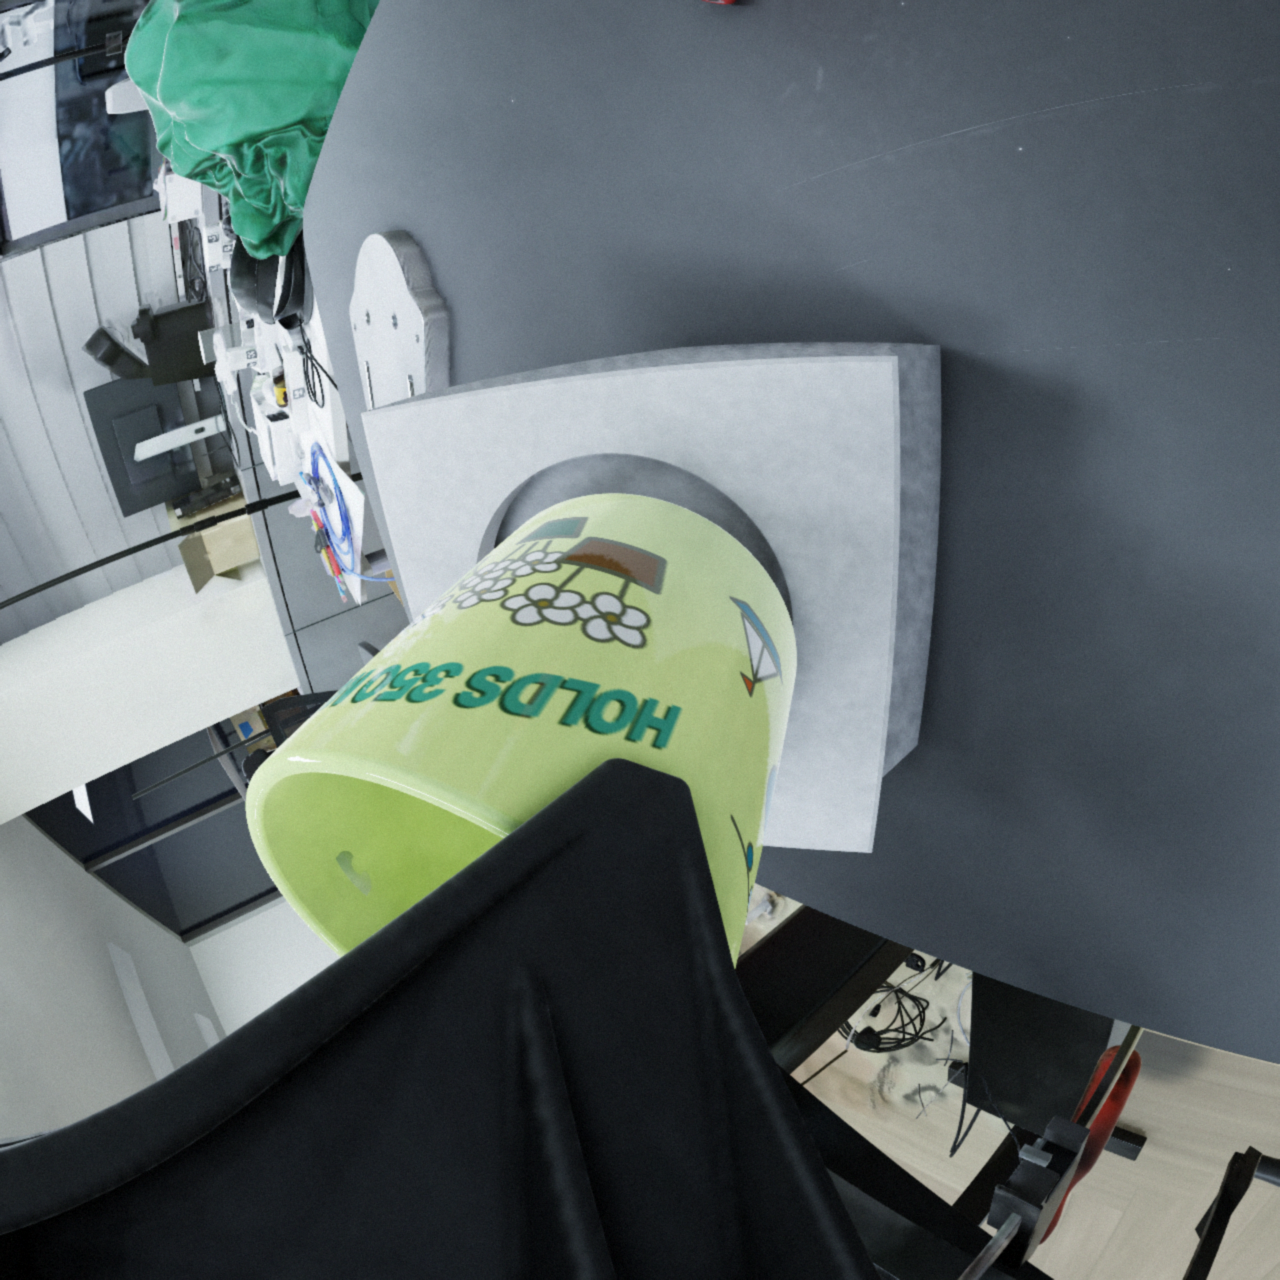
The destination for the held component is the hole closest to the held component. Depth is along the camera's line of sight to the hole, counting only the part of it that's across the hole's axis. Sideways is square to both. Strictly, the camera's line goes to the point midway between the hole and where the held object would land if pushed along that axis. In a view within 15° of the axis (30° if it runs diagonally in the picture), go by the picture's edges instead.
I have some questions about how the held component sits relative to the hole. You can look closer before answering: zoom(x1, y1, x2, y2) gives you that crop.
zoom(370, 190, 1050, 870)
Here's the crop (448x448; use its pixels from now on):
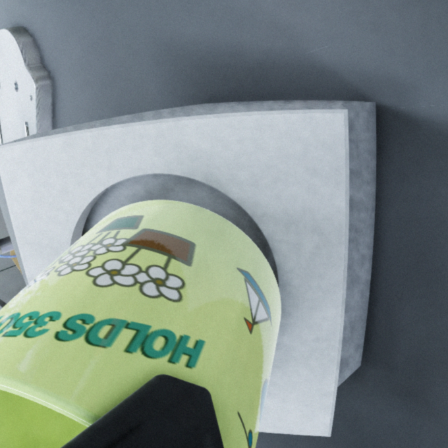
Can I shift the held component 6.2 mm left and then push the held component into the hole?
Not yet. Tilt the held component's rear end 3.2° toward the camera, pivoting on its leading end. Then make that move, and guide it straight in.
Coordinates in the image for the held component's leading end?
(174, 299)
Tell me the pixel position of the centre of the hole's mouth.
(166, 282)
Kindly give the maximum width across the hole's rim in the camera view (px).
219 px
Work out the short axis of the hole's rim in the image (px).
185 px
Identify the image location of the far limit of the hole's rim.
(124, 351)
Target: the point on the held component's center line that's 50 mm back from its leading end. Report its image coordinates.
(125, 385)
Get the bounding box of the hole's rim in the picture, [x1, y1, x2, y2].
[69, 173, 278, 370]
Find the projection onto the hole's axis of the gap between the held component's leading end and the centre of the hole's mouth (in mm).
6.1 mm
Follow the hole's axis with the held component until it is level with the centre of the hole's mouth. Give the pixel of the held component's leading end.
(178, 292)
